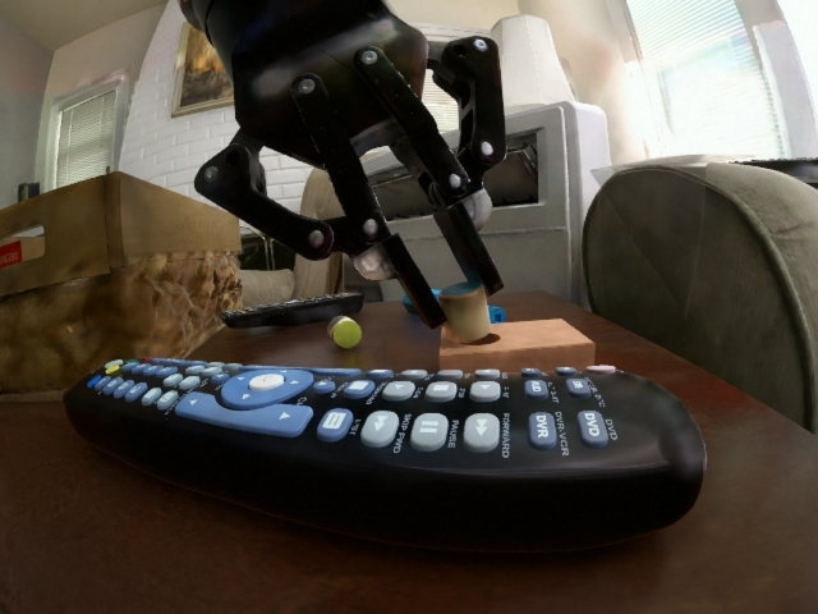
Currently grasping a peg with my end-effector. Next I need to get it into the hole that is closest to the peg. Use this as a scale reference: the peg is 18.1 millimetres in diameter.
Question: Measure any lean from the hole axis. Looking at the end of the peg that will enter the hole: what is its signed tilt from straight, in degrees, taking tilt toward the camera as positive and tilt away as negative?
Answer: -9°

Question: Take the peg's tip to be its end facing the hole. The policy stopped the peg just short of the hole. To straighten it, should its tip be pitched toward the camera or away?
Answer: Its tip should be pitched toward the camera.

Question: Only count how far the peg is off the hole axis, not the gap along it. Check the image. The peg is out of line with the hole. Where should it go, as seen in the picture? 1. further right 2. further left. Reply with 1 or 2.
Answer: 1

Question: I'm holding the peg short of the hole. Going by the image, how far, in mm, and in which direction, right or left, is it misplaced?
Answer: 3.1 mm, left

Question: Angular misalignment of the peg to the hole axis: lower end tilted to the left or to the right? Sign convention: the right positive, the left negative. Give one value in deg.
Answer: +8

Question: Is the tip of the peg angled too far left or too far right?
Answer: Too far right

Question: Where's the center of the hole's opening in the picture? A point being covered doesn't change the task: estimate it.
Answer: (477, 338)

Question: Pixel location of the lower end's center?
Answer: (469, 333)

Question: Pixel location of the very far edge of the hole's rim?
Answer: (476, 332)

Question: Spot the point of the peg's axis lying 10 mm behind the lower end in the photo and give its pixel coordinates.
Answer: (464, 310)

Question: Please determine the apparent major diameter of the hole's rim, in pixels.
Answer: 47

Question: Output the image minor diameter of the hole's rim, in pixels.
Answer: 13

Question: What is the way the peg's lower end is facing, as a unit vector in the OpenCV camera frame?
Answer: [0.25, 0.92, 0.29]

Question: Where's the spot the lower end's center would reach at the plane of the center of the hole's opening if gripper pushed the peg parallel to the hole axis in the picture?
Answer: (469, 339)

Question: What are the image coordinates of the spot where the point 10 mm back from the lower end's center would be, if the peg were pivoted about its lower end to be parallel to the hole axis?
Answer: (468, 308)

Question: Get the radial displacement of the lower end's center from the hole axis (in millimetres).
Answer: 3.3
